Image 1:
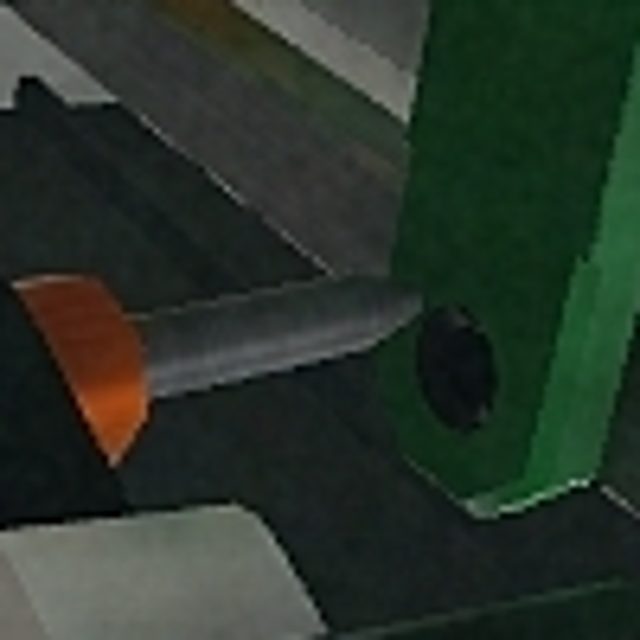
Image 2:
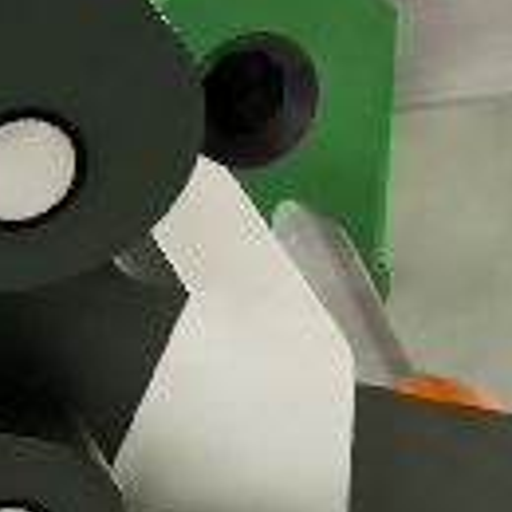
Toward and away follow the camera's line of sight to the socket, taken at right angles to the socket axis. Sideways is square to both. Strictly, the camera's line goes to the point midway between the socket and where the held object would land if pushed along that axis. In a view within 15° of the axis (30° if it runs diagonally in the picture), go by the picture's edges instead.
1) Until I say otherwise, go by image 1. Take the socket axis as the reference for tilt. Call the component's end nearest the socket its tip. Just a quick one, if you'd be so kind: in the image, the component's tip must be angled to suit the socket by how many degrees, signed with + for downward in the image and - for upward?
+2.2°
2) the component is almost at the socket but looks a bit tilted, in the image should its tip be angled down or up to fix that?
its tip should be angled down.
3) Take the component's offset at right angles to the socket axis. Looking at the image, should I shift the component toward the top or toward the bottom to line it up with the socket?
Shift it toward the bottom of the image.
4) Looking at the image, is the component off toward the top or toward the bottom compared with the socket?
It's off toward the top of the image.
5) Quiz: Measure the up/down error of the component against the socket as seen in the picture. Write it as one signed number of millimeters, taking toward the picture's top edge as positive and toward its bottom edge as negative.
+6 mm
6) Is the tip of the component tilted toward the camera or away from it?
away
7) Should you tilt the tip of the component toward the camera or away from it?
toward
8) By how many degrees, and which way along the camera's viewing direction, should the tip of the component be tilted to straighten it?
9.3° toward the camera
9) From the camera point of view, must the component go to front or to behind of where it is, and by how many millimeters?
To behind, 3 mm
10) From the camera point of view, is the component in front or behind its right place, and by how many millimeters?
In front, 3 mm
